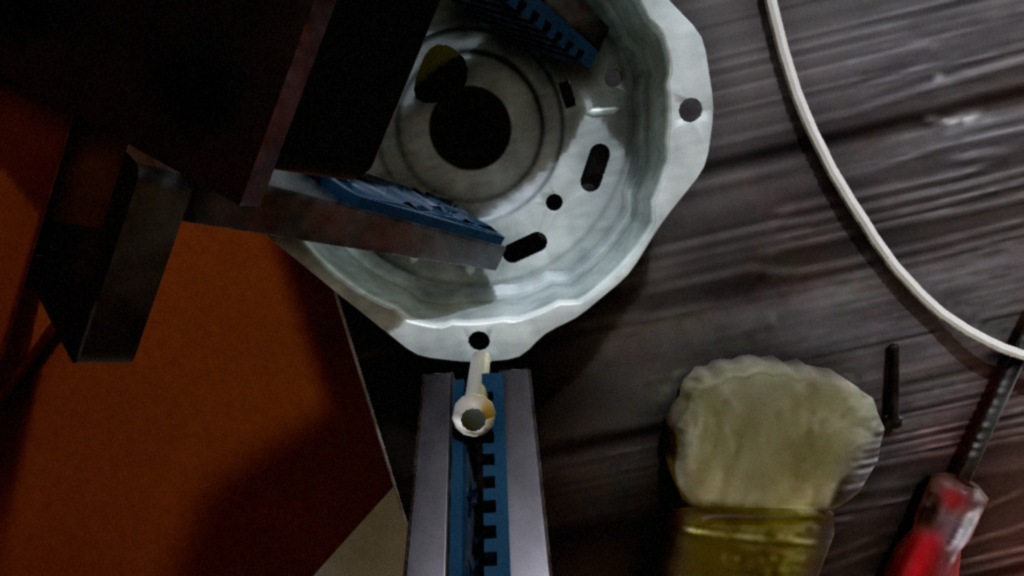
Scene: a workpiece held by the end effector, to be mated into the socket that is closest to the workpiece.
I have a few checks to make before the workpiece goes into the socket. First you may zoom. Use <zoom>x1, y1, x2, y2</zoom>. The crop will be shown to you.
<zoom>420, 320, 530, 430</zoom>
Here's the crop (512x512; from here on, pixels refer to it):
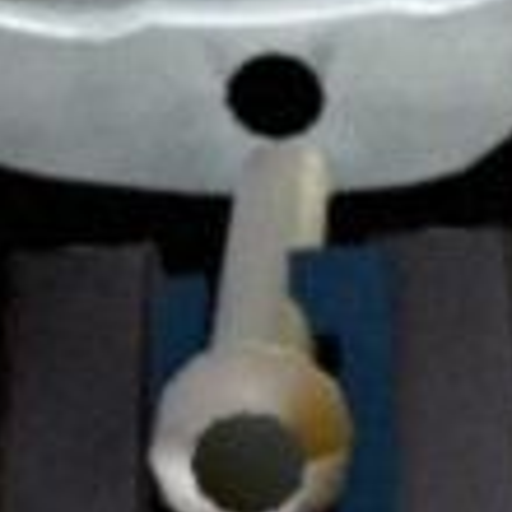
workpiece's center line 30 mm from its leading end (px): [248, 462]
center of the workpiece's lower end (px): [283, 177]
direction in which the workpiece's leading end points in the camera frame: [-0.01, -0.23, 0.97]
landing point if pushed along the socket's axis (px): [285, 163]
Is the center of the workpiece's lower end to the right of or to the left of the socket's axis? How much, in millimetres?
right, 1.0 mm
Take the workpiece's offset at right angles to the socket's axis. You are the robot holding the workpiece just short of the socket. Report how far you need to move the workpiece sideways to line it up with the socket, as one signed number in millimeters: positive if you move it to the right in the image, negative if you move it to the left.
-1.0 mm
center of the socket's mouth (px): [274, 100]
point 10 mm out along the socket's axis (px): [262, 169]
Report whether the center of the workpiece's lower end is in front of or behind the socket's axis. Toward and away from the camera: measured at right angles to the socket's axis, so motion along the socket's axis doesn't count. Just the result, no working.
behind
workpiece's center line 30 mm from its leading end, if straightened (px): [242, 448]
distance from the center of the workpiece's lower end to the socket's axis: 3.1 mm
